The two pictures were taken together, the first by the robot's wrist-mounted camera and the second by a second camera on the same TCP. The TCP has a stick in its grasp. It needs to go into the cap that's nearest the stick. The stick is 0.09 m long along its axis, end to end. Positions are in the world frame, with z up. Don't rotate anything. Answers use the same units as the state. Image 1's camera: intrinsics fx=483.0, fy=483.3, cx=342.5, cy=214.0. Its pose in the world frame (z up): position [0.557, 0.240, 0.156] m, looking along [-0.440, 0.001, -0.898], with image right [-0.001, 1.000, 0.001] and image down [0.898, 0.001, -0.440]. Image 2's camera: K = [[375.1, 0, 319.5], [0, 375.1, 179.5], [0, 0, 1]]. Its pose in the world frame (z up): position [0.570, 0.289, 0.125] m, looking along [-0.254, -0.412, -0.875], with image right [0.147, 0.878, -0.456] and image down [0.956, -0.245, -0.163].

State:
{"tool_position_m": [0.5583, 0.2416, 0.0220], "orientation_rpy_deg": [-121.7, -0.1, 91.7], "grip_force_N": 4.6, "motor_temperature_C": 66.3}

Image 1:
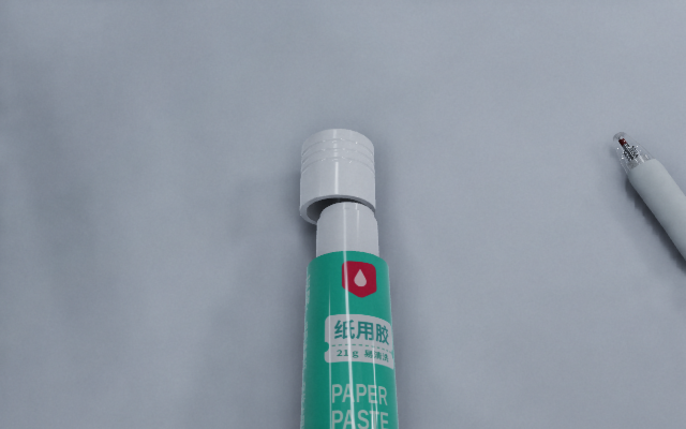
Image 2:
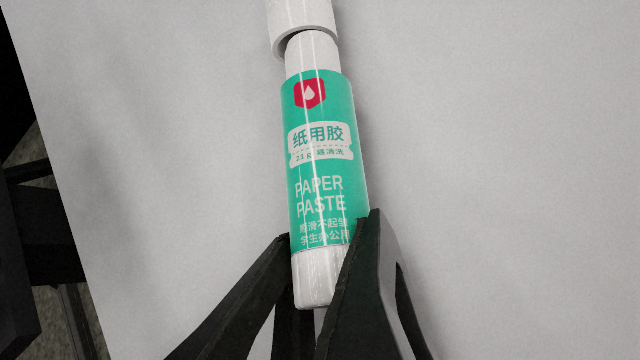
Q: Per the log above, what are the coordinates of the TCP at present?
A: [0.5583, 0.2416, 0.0220]
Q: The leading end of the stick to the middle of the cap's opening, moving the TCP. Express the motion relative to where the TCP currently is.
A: [-0.0025, -0.0031, -0.0020]
